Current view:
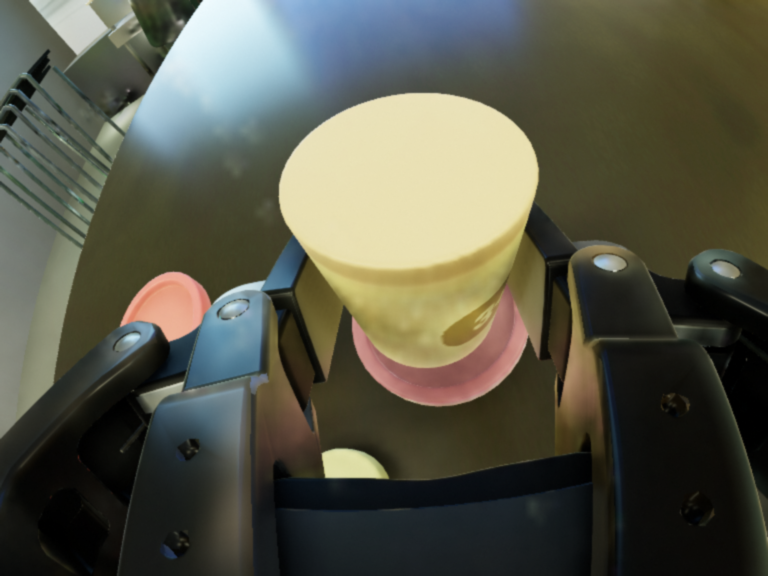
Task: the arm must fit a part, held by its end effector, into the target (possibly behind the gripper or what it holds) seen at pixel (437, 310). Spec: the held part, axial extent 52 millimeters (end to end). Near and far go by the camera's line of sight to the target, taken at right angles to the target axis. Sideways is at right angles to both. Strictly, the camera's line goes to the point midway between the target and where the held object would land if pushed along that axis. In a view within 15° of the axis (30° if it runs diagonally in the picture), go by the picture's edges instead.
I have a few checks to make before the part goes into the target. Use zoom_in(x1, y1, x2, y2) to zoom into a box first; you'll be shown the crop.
zoom_in(210, 90, 610, 490)
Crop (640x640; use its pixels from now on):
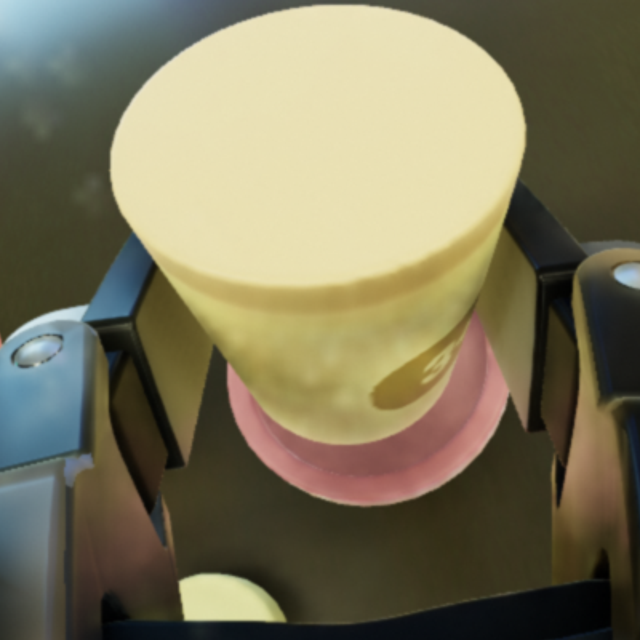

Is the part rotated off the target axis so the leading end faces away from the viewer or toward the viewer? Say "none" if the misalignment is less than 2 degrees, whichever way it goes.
toward

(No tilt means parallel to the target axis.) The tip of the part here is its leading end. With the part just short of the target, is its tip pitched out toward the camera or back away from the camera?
Out toward the camera

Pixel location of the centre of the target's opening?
[364, 352]

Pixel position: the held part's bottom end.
[348, 344]

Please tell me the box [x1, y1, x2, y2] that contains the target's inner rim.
[248, 245, 489, 477]

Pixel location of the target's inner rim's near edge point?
[417, 463]

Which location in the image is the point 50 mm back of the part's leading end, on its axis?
[313, 125]

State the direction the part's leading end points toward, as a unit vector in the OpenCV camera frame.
[0.17, 0.52, 0.84]

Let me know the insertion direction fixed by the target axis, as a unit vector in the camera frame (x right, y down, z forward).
[0.29, 0.42, 0.86]

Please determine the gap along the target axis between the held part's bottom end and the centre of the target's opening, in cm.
0.58 cm

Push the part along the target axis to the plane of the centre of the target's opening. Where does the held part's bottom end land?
[354, 356]

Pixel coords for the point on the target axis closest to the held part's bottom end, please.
[358, 340]
